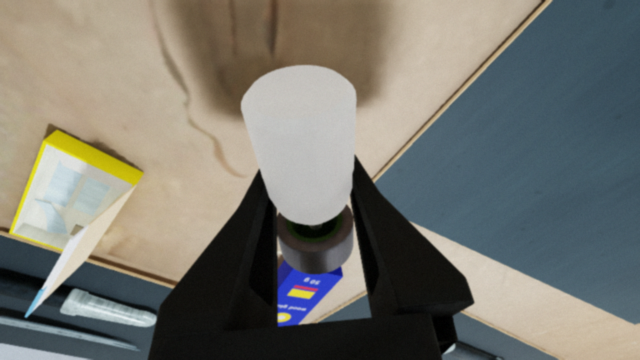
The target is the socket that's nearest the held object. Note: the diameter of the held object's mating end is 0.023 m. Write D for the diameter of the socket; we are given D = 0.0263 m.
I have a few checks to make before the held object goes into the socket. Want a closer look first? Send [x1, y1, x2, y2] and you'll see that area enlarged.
[170, 50, 410, 290]
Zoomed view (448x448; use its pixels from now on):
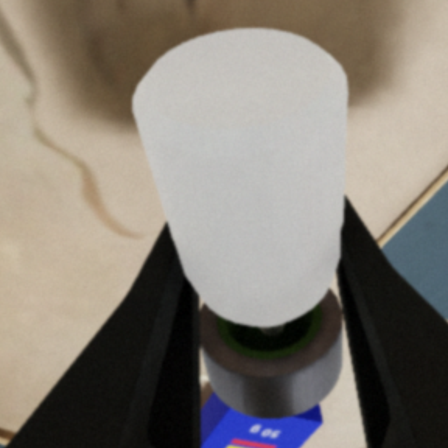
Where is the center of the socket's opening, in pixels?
(269, 316)
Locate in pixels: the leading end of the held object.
(272, 325)
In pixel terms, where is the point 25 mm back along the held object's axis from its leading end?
(264, 271)
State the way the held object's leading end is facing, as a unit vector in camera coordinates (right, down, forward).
[0.06, 0.67, 0.74]
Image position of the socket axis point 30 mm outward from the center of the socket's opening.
(259, 240)
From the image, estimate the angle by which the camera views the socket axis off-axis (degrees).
42.0
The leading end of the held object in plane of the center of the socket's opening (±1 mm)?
yes
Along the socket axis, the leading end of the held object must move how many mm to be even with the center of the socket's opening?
0 mm
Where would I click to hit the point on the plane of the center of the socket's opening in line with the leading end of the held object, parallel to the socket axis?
(272, 326)
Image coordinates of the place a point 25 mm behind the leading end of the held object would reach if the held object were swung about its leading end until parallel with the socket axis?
(264, 262)
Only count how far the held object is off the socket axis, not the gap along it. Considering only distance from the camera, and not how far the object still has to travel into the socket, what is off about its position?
It is too close to the camera
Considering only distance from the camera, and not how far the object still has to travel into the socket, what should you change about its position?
Move it farther from the camera
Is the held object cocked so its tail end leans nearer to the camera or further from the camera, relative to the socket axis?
nearer
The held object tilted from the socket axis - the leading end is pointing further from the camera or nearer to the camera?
further
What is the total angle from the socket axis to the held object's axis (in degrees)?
7.3
